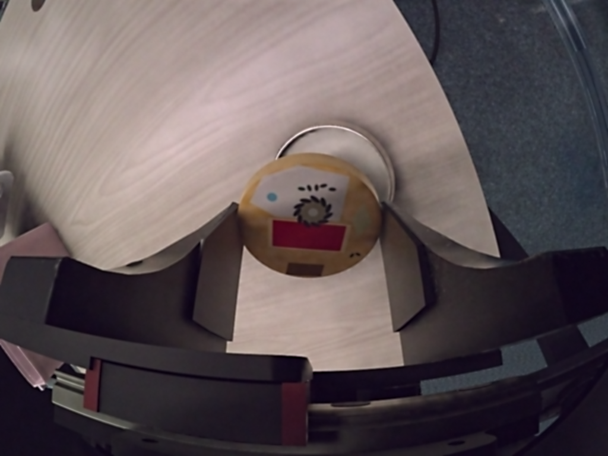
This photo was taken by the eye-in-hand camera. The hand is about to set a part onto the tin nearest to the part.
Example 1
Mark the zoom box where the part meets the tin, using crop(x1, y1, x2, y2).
crop(210, 50, 470, 310)
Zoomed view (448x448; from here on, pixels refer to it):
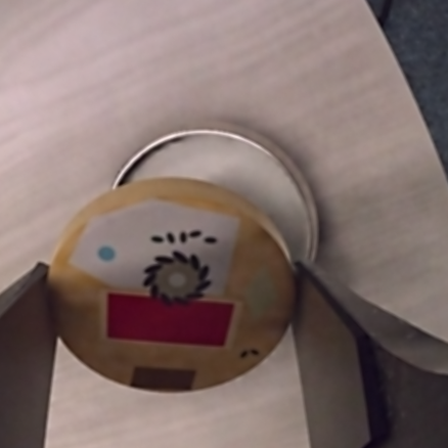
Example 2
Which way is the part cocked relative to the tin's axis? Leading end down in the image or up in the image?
Up
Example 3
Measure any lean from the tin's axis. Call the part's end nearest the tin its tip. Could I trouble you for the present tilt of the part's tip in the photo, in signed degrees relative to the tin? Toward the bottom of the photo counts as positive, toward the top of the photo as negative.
-14°
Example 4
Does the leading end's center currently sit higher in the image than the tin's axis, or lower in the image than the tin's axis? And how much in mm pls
Lower, 11.2 mm
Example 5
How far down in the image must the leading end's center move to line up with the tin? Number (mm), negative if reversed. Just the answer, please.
-11.2
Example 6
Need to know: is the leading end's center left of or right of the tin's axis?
Left
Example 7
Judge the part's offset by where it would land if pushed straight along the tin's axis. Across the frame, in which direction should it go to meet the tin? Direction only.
right
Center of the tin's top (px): (204, 236)
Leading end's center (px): (171, 288)
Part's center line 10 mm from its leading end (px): (170, 310)
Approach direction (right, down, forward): [0.26, -0.40, 0.88]
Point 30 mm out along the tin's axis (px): (182, 269)
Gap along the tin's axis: 16.8 mm
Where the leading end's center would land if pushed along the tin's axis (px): (183, 269)
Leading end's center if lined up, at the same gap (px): (193, 253)
